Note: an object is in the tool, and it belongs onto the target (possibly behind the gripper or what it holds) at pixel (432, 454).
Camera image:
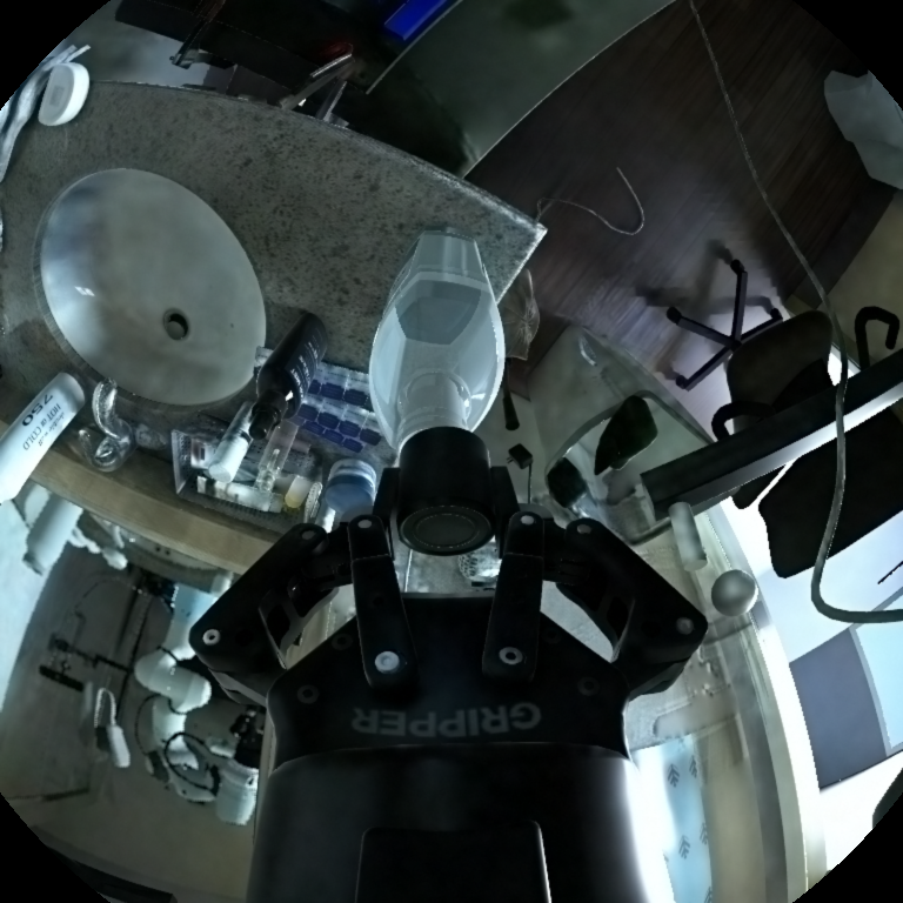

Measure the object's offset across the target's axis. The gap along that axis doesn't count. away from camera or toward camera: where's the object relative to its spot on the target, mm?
toward camera, 2 mm
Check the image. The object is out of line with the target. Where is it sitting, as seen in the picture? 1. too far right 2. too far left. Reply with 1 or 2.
1
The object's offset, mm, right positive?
6 mm
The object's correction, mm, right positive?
-6 mm
